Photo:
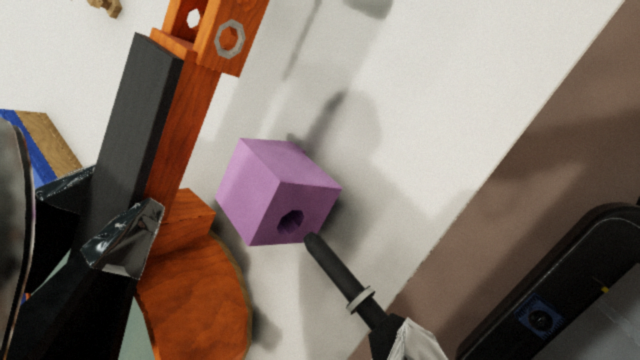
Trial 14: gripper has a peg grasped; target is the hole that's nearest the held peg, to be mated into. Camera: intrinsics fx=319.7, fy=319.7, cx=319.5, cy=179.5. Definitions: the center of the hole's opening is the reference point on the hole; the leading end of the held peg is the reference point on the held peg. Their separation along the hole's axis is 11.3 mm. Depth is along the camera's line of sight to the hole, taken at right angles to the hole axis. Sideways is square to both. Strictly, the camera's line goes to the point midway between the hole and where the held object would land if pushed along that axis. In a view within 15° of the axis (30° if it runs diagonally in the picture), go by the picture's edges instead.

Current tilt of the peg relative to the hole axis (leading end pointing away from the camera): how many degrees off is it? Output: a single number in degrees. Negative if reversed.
-13
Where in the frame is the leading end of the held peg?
[307, 235]
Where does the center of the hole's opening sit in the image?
[290, 222]
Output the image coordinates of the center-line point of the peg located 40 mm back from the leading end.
[379, 323]
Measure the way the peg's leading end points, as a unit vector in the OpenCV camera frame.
[-0.62, -0.66, 0.43]
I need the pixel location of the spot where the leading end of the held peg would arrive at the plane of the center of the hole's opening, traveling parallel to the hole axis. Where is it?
[292, 218]
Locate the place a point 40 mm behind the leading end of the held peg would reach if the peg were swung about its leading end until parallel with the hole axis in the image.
[379, 318]
